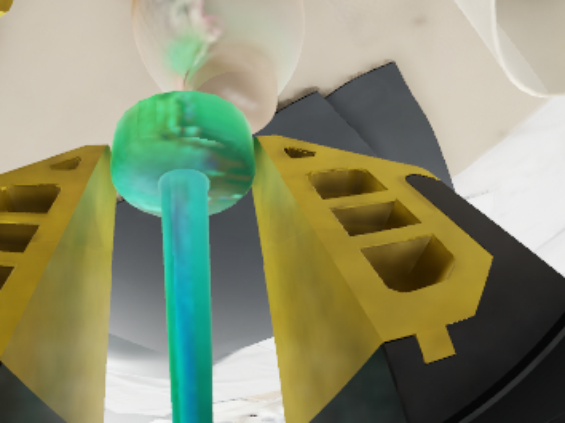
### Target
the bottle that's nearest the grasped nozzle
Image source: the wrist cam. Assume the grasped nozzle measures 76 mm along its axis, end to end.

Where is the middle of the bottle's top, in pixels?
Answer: (234, 107)
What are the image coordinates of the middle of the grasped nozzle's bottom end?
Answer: (182, 140)
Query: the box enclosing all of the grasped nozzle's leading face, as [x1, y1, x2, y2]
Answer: [113, 88, 251, 182]
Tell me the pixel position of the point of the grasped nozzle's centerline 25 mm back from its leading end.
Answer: (184, 233)
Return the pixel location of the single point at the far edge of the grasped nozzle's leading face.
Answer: (189, 181)
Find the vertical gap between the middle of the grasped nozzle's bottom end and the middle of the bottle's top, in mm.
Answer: 19.4
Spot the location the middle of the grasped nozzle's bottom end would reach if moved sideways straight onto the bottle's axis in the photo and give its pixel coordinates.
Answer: (242, 157)
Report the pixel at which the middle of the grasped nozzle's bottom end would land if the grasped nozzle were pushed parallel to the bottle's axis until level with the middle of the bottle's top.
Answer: (181, 89)
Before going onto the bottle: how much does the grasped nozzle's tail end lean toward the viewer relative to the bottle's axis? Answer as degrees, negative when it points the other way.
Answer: -4
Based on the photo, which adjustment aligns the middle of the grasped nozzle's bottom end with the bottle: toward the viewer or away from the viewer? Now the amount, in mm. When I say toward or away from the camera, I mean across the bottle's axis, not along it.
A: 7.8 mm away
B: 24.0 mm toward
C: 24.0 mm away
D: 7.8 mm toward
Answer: A
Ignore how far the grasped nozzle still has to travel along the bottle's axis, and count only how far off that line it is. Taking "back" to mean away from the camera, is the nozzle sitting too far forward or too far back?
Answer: too far forward
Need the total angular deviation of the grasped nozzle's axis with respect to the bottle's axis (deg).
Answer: 4
